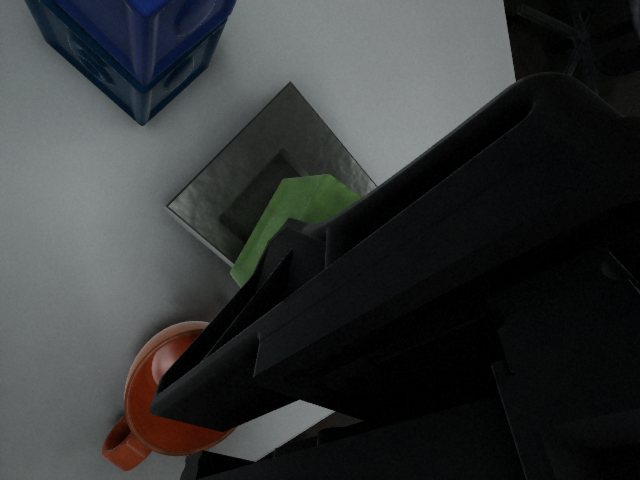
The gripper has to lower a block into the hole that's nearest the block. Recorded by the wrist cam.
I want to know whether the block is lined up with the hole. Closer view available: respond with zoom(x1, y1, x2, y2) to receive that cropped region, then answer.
zoom(180, 120, 480, 420)
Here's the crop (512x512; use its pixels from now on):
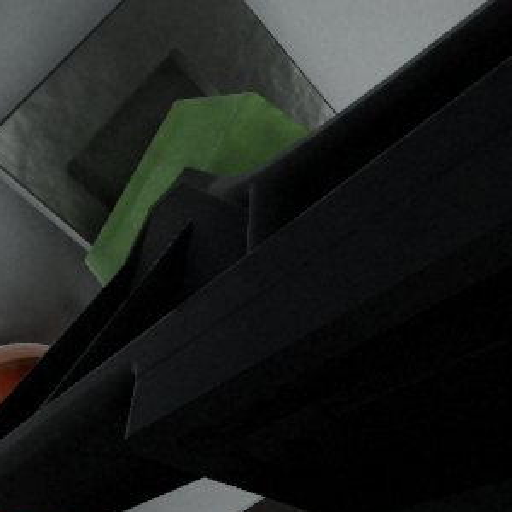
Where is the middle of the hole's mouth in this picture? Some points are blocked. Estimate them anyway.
[182, 163]
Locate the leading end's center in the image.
[205, 220]
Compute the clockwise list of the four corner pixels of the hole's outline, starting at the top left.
[177, 44], [281, 159], [187, 280], [62, 168]
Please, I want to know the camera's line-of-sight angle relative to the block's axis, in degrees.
23°
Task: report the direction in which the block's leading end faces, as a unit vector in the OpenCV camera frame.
[-0.41, -0.13, 0.90]
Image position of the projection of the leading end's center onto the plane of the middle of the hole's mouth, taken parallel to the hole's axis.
[181, 217]
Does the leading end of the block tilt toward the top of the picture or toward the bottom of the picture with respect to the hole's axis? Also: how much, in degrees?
up, 6°
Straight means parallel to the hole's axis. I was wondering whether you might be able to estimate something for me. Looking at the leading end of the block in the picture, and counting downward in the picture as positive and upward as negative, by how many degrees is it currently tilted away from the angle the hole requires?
-6°
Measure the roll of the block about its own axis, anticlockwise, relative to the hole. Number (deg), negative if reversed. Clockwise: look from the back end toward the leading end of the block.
13
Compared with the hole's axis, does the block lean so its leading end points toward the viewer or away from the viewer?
away
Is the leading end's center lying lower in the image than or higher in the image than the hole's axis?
lower
